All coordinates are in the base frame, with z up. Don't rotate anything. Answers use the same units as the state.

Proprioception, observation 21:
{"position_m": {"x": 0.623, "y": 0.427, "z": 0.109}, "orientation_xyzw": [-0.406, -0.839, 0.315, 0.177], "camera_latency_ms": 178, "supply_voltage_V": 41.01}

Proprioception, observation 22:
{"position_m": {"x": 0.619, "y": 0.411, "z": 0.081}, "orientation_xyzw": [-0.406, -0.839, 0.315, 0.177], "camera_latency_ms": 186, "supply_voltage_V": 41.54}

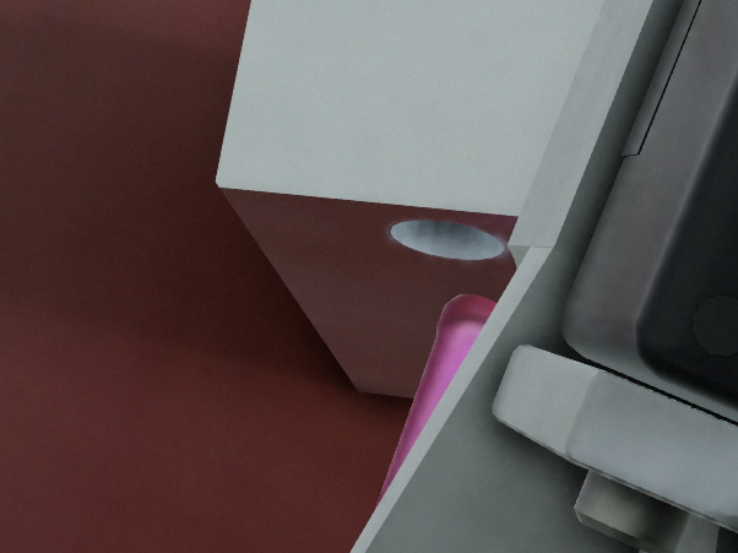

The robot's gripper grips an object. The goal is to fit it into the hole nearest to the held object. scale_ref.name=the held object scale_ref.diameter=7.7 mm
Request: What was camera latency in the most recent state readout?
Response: 186 ms

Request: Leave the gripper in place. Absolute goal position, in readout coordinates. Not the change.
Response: {"x": 0.619, "y": 0.411, "z": 0.081}

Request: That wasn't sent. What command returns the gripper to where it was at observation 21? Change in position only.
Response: {"x": 0.004, "y": 0.016, "z": 0.028}
